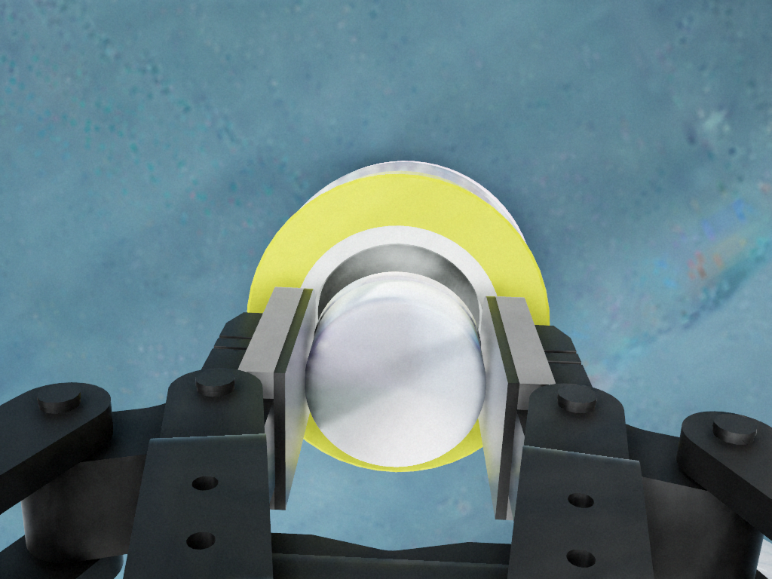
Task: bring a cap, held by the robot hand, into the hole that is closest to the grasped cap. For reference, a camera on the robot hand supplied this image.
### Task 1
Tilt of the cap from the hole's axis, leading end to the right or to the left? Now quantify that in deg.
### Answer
0.1° right
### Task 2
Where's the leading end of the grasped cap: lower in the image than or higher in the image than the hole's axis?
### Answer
Lower
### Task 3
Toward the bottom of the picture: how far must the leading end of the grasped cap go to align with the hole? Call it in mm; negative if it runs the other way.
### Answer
-3
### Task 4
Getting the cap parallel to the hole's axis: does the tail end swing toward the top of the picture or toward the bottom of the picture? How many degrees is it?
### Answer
8.1° up
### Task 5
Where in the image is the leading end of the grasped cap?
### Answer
(397, 346)
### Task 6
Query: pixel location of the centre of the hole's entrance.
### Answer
(397, 327)
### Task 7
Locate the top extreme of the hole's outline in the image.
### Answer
(397, 241)
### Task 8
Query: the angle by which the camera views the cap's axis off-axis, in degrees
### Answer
20.5
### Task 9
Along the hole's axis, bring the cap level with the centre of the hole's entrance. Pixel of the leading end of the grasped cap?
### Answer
(397, 344)
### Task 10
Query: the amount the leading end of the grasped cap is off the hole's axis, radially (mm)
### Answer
3
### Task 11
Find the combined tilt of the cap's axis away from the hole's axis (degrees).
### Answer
8.1
